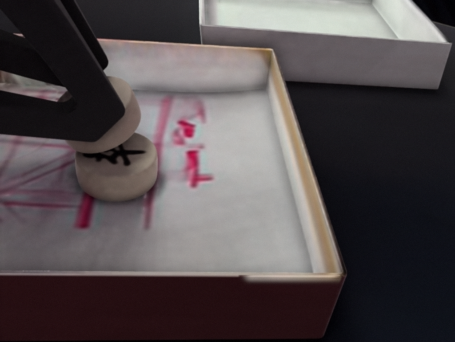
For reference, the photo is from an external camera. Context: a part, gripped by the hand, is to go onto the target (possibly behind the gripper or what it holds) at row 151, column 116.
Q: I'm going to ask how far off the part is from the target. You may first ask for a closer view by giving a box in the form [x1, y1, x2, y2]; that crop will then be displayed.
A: [0, 30, 200, 230]
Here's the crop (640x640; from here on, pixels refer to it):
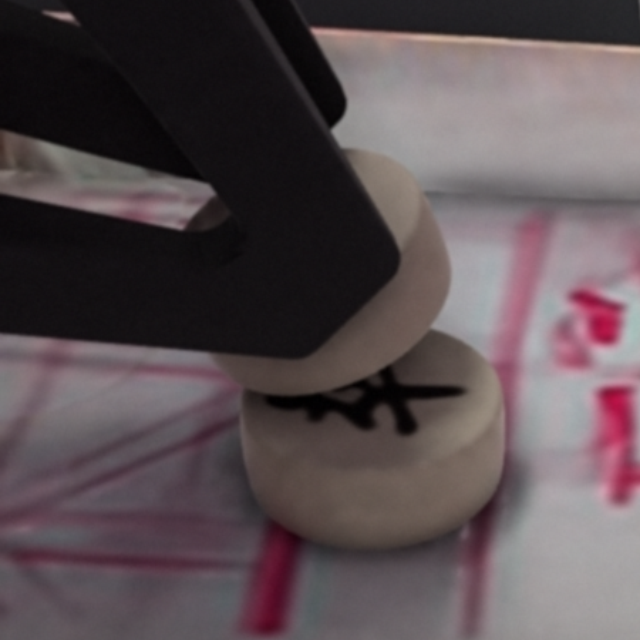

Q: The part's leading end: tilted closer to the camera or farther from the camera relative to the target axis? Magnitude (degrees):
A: Farther, 6°

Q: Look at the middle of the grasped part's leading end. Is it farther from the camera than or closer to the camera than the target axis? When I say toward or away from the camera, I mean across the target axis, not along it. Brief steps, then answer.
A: Leading end at (332, 305), target at (373, 389)
Gap along the axis ≈ 4.9 mm
Pushed straight on, it lands at (335, 344)
Its miss has a component of 47.5 px farther from the camera
Scale that way ≈ 5.66 px/mm
Offset = 47.5 / 5.66 = 8.4 mm
So: Farther

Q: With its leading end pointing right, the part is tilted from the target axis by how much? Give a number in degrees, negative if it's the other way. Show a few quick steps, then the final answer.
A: Leading end at (332, 305)
10 mm back along its center line: (294, 232)
If it were straight, that would be at (325, 221)
The difference has a component of 31.3 px left
At about 10.39 px/mm, that's 31.3 / 10.39 = 3.0 mm
Its top leans asin(3.0 / 10) = 17° that way, so its leading end points right
So: 17

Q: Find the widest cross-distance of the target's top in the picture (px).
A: 263 px

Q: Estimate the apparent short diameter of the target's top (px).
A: 154 px

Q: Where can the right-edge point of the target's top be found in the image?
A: (503, 382)

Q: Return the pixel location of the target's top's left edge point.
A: (238, 397)

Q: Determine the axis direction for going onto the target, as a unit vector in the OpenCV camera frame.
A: [-0.09, 0.78, 0.62]

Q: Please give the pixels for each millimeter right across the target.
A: 10.0

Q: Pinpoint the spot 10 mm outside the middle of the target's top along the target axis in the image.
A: (368, 308)
